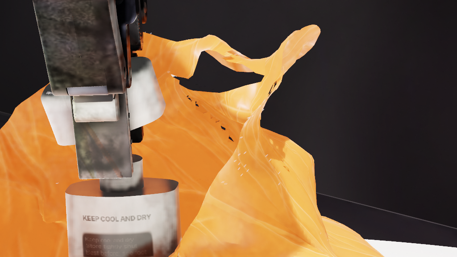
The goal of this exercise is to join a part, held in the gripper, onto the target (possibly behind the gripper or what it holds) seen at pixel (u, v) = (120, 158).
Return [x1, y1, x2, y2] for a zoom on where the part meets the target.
[10, 30, 190, 210]
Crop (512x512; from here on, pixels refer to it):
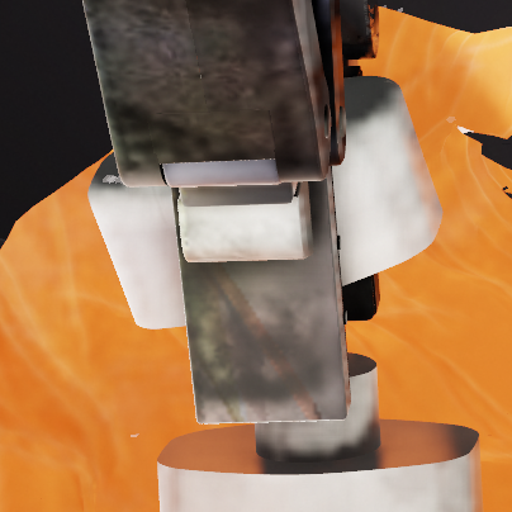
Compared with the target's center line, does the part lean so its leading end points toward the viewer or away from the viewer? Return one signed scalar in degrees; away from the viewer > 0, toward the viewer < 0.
+7
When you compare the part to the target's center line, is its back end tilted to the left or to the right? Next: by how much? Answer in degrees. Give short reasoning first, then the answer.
Leading end at [289, 266]
10 mm back along its center line: [266, 203]
If it were straight, that would be at [285, 197]
The difference has a component of 19.6 px to the left
At about 7.15 px/mm, that's 19.6 / 7.15 = 2.7 mm
Its back end leans asin(2.7 / 10) = 16° that way, so its leading end points to the right
So: 16° left
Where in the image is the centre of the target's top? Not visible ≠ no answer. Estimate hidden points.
[314, 366]
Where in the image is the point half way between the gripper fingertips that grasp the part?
[290, 366]
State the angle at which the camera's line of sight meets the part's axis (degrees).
71
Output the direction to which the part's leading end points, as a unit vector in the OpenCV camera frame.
[0.30, 0.89, 0.35]
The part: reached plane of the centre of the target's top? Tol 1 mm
no
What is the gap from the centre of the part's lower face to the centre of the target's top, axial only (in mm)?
14.6
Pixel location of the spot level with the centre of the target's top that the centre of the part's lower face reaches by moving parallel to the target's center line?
[295, 367]
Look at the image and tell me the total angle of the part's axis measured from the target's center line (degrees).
17
